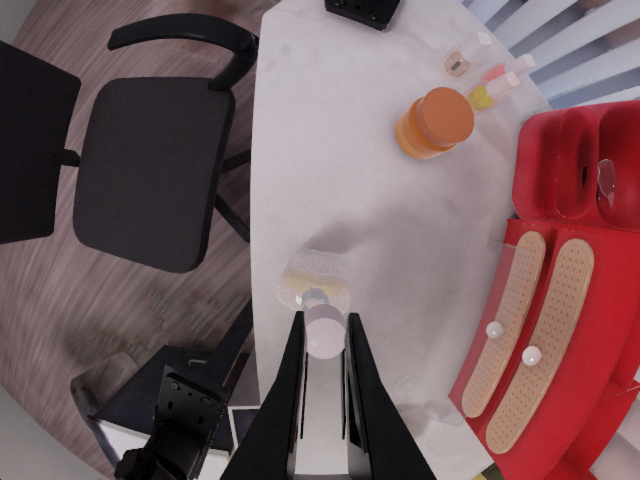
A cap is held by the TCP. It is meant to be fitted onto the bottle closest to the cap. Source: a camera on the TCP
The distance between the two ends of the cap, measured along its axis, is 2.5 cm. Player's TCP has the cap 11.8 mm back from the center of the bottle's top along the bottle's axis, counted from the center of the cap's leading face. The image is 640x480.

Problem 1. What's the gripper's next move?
Swing the cap's rear end 8° away from the camera, pivoting on its leading end. Shift the cap 4.5 mm left and 2.2 mm towards the camera. Then slide it straight on.
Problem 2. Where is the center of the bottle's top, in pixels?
[314, 311]
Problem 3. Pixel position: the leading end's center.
[323, 324]
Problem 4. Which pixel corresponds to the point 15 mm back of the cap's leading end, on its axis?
[324, 333]
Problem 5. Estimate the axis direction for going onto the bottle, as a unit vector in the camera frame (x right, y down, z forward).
[-0.02, -0.12, 0.99]
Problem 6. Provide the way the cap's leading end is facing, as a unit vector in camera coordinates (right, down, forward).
[-0.01, 0.01, 1.00]
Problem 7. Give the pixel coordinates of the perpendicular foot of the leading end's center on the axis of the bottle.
[314, 320]
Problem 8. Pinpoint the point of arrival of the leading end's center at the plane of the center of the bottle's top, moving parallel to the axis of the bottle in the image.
[322, 315]
